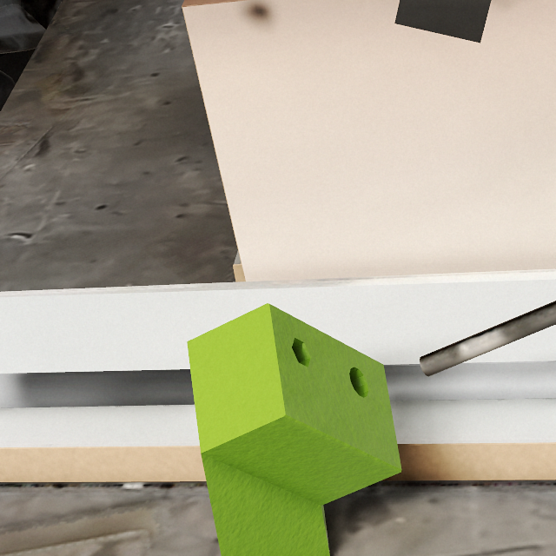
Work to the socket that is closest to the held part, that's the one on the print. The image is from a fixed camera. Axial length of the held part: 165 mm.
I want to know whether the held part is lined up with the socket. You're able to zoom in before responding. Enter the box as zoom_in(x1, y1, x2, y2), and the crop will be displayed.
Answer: zoom_in(320, 300, 540, 520)
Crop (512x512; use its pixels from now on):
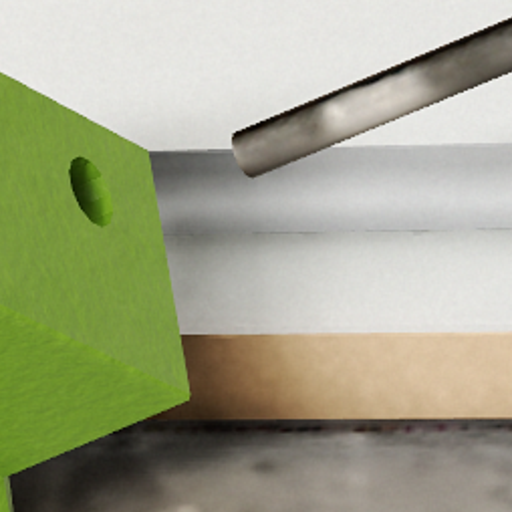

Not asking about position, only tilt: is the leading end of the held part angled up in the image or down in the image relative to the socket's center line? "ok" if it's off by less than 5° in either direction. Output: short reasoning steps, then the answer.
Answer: Leading end at (244, 154)
30 mm back along its center line: (434, 76)
If it were straight, that would be at (429, 72)
The difference has a component of 5.3 px down in the image
At about 7.48 px/mm, that's 5.3 / 7.48 = 0.7 mm
Its back end leans asin(0.7 / 30) = 1° that way, so its leading end points up in the image
Answer: ok

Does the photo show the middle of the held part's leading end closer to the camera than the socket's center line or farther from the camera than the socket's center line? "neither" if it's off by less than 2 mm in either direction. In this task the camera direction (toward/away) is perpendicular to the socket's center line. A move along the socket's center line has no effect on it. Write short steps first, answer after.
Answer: Leading end at (244, 154), socket at (91, 191)
Gap along the axis ≈ 21.1 mm
Pushed straight in, it lands at (119, 210)
Its miss has a component of 17.8 px farther from the camera
Scale that way ≈ 3.31 px/mm
Offset = 17.8 / 3.31 = 5.4 mm
Answer: Farther
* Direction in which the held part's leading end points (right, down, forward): [-0.81, 0.37, 0.45]
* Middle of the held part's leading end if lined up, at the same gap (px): (217, 135)
